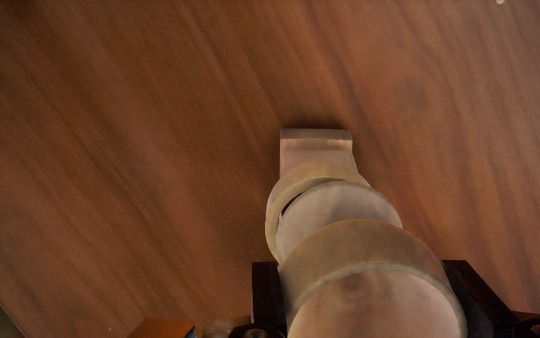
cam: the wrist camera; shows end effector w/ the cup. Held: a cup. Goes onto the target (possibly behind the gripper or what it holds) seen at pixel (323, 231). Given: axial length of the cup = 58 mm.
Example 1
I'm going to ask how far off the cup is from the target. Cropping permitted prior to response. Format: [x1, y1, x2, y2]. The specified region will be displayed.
[240, 60, 500, 320]
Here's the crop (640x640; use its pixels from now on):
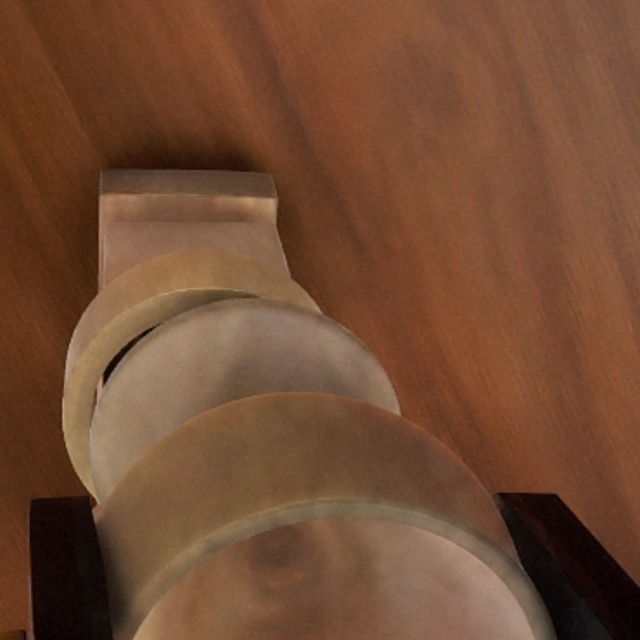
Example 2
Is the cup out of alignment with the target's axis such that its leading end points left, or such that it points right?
Left
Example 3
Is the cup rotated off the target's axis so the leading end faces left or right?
Left
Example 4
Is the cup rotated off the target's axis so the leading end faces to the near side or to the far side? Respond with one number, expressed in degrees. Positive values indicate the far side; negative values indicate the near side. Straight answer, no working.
0.5
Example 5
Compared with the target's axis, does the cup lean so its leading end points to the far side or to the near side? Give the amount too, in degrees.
Far side, 0.5°
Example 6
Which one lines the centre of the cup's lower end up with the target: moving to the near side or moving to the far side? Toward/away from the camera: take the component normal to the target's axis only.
Far side
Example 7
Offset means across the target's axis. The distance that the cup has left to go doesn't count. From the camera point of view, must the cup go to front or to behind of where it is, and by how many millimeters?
To behind, 0.9 mm
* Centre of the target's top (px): (206, 421)
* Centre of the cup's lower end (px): (242, 437)
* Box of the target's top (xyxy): [62, 287, 352, 545]
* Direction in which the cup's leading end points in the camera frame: [-0.04, -0.35, 0.93]
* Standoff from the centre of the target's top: 7.5 mm
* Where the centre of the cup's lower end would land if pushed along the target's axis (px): (238, 411)
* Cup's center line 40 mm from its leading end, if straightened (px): (271, 612)
